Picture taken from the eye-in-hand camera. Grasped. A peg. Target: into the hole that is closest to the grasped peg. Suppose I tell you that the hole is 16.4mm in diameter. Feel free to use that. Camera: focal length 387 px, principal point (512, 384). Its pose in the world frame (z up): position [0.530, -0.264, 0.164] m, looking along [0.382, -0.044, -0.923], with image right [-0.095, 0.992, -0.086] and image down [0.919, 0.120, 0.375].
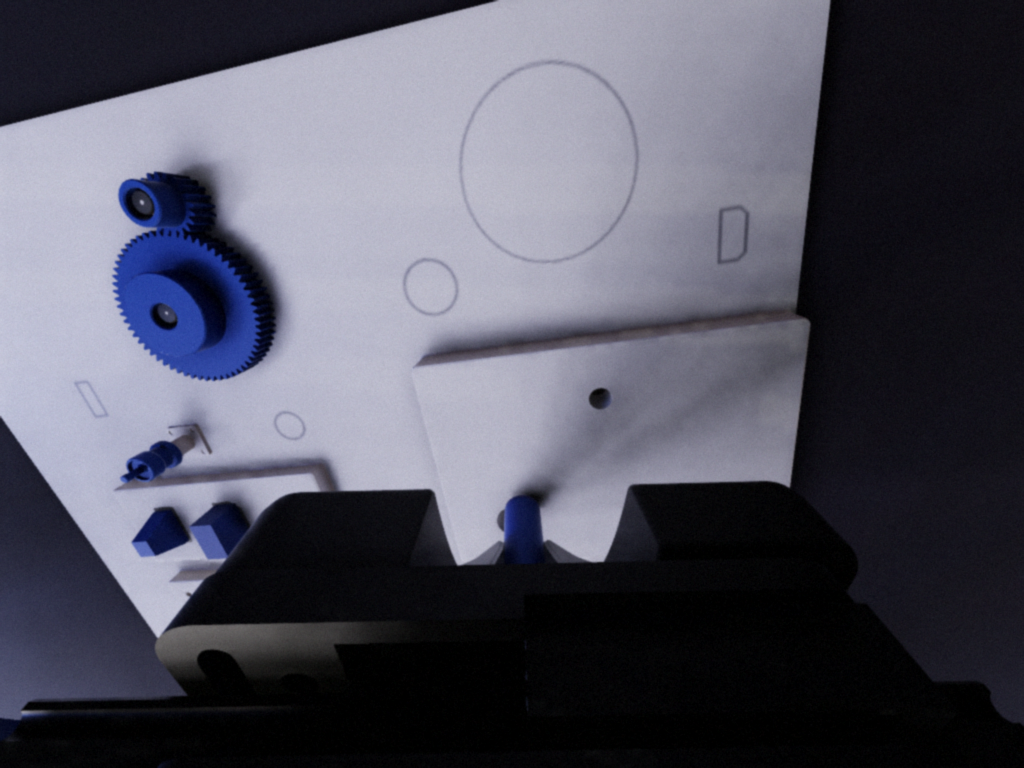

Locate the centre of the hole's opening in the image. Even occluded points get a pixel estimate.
(514, 521)
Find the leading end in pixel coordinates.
(522, 509)
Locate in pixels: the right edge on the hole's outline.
(532, 523)
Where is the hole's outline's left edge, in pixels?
(497, 519)
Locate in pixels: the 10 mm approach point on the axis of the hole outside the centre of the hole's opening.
(513, 537)
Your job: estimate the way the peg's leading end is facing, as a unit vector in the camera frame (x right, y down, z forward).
[0.00, -0.33, 0.94]
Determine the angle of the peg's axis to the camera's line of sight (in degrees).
37
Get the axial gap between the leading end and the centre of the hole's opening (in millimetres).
4.0
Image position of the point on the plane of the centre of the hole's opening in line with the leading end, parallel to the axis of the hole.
(522, 503)
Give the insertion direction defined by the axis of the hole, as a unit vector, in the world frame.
[0.00, 0.00, -1.00]
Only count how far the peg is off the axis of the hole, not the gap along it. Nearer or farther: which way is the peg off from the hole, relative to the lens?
Nearer
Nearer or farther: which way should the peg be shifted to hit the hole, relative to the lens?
Farther
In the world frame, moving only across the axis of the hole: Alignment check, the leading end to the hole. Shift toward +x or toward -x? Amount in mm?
11.1 mm +x
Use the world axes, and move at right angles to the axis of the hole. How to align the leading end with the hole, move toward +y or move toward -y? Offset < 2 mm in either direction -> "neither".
-y
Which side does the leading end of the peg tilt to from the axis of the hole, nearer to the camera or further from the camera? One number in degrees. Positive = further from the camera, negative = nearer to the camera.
3
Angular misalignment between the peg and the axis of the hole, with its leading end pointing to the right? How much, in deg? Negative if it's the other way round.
-5
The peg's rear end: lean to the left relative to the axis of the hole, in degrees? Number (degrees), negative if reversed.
-5
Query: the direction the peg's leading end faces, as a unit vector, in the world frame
[0.06, -0.08, -0.99]
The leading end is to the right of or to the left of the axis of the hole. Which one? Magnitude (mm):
2.8 mm right
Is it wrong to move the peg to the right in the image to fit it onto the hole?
Yes
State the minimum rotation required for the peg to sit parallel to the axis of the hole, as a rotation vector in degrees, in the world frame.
[5, 3, 0]
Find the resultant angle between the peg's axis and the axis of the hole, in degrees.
6
